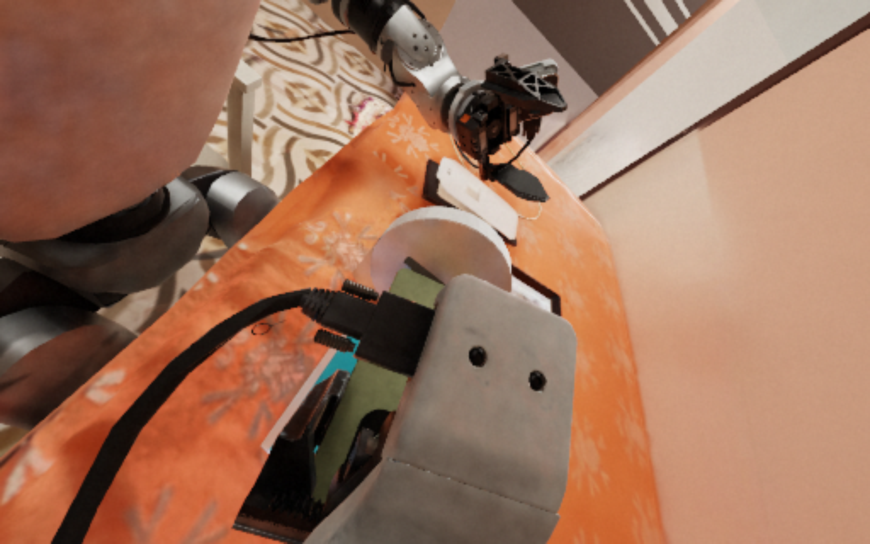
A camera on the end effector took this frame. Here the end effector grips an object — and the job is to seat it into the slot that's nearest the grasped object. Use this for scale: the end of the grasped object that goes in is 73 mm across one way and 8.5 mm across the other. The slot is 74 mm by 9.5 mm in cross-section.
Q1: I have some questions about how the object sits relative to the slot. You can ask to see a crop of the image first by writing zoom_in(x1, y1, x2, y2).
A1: zoom_in(360, 200, 530, 370)
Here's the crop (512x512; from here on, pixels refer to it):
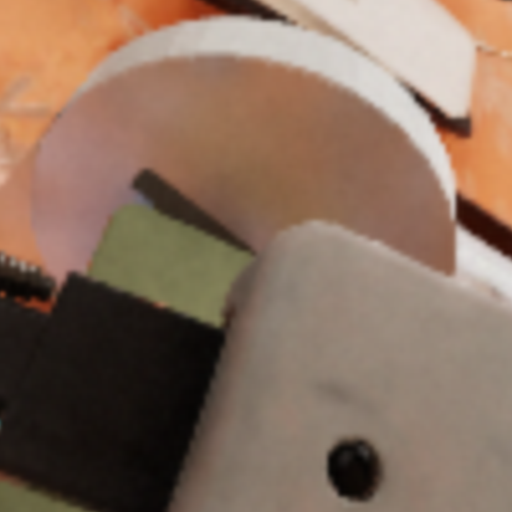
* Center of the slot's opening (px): [234, 250]
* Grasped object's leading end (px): [233, 253]
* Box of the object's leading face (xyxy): [124, 197, 340, 305]
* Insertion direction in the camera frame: [0.19, -0.60, 0.78]
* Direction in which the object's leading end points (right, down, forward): [0.24, -0.73, 0.65]
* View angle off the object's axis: 52°
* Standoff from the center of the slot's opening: 5.7 mm
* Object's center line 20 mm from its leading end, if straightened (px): [219, 300]
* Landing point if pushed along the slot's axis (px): [236, 240]
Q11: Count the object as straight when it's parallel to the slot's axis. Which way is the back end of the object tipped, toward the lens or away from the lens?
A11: Away from the lens
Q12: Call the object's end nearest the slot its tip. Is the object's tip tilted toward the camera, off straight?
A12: Yes.
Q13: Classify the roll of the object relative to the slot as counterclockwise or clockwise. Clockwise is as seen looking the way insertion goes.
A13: Counterclockwise
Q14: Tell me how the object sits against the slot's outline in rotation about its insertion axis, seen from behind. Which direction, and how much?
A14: Counterclockwise, 15 degrees
